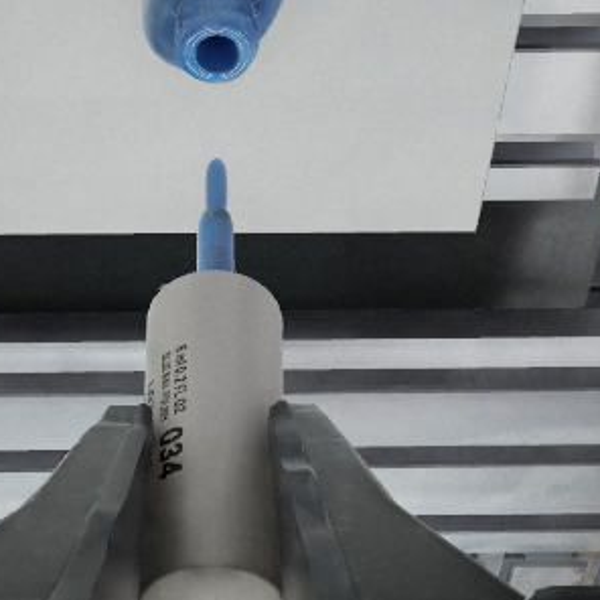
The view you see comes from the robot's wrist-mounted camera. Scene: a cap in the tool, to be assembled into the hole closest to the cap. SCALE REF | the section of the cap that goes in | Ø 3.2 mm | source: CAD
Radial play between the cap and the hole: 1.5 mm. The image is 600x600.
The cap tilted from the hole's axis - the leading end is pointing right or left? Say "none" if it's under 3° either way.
none
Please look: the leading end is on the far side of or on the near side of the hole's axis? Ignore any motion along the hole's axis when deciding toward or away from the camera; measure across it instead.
Far side
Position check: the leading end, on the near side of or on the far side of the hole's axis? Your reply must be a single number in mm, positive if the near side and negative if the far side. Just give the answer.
-6
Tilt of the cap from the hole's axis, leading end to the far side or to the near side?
Far side
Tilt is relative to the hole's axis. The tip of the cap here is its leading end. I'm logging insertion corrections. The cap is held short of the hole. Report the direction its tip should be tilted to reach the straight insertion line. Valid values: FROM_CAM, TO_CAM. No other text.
TO_CAM
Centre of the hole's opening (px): [216, 54]
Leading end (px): [216, 161]
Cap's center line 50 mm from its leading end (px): [213, 412]
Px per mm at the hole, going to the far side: 5.8
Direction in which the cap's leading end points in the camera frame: [0.00, -0.68, 0.73]
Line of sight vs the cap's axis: 35°
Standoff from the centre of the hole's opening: 19 mm
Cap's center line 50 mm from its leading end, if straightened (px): [217, 424]
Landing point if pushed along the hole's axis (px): [216, 87]
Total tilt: 2°
